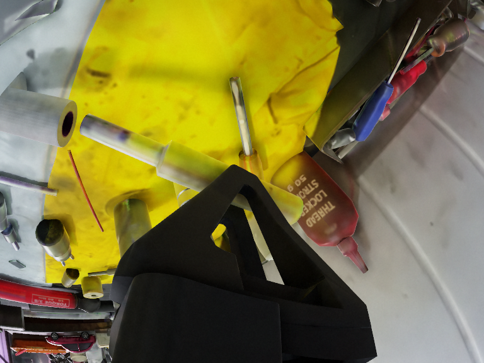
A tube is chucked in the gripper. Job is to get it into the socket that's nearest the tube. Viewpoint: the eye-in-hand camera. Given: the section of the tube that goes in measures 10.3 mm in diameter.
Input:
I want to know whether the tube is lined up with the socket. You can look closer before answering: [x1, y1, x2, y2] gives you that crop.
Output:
[60, 60, 180, 180]
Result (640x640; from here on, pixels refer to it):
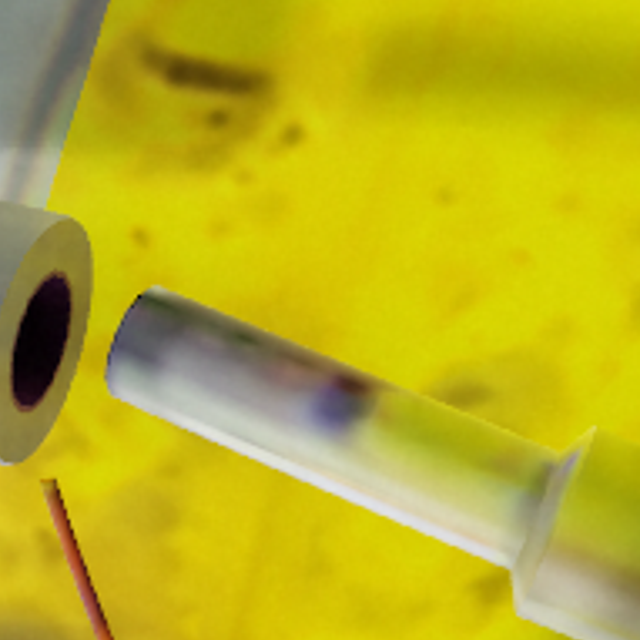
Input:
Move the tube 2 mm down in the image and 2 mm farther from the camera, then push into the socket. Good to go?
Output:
Not yet. That move goes the wrong way. Swing the tube's tail end 8° up in the image, pivoting on its leading end. Shift the tube 2 mm down in the image and 2 mm closer to the camera. Then push it straight in.
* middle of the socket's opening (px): (41, 341)
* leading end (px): (130, 338)
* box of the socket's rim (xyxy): [12, 275, 69, 407]
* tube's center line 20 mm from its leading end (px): (330, 424)
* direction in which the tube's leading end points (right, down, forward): [-0.84, -0.36, -0.40]
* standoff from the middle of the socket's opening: 7 mm
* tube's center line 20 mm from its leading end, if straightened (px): (342, 391)
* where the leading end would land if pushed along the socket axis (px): (57, 320)
